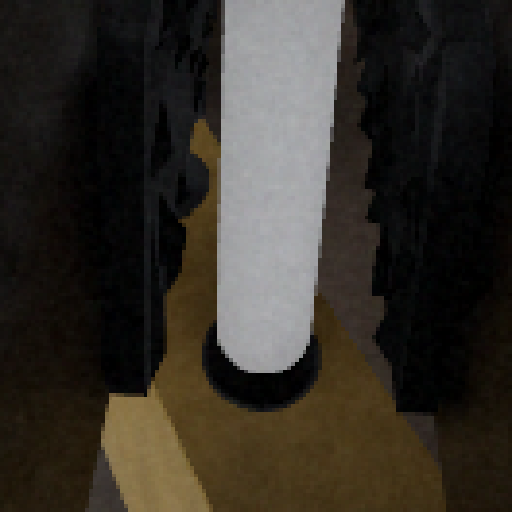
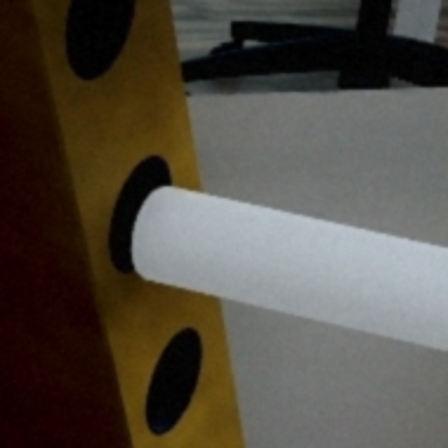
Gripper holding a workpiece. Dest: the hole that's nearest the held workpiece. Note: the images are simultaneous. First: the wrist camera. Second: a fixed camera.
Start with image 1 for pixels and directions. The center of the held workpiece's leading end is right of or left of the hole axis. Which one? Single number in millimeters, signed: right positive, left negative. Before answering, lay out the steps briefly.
Leading end at (263, 332), hole at (261, 354)
Gap along the axis ≈ 1.9 mm
Pushed straight in, it lands at (263, 342)
Its miss has a component of 0.8 px right
Scale that way ≈ 8.24 px/mm
Offset = 0.8 / 8.24 = 0.1 mm
Answer: 0.1
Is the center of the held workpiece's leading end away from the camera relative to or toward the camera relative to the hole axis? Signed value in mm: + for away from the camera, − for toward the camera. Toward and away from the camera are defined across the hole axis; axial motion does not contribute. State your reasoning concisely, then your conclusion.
Image 1: leading end at (263, 332), hole at (261, 354)
Image 2: leading end at (152, 231), hole at (141, 214)
Let g be the gap along the axis, d the offset away from image 1's camera, and s the offset to the right in image 1
s ≈ 0.1 mm
In image 1 it looks 2.4 mm out along the axis: 0.58 g + 0.81 d = 2.4
In image 2 it looks 1.9 mm out along the axis: 0.9 g + 0.14 d - 0.41 s = 1.9
Solving: g = 1.9 mm, d = 1.6 mm
Answer: 1.6
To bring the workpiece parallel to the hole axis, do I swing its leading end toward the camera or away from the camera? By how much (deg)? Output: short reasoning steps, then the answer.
If it were straight, the workpiece would be seen about 37° from end-on
It's seen about 33° from end-on
Its rear end leans 37 - 33 = 4° toward the camera, so its leading end points away from the camera
Answer: 4 deg toward
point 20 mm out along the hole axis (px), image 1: (268, 238)
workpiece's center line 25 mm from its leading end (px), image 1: (272, 194)
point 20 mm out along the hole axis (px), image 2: (290, 259)
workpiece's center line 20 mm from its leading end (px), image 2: (303, 266)
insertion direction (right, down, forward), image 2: [-0.91, -0.26, 0.32]
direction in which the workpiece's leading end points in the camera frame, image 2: [-0.92, -0.20, 0.34]
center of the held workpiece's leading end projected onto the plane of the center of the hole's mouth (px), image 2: (138, 227)
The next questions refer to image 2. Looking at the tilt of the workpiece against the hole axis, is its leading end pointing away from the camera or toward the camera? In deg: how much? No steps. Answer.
1 deg away
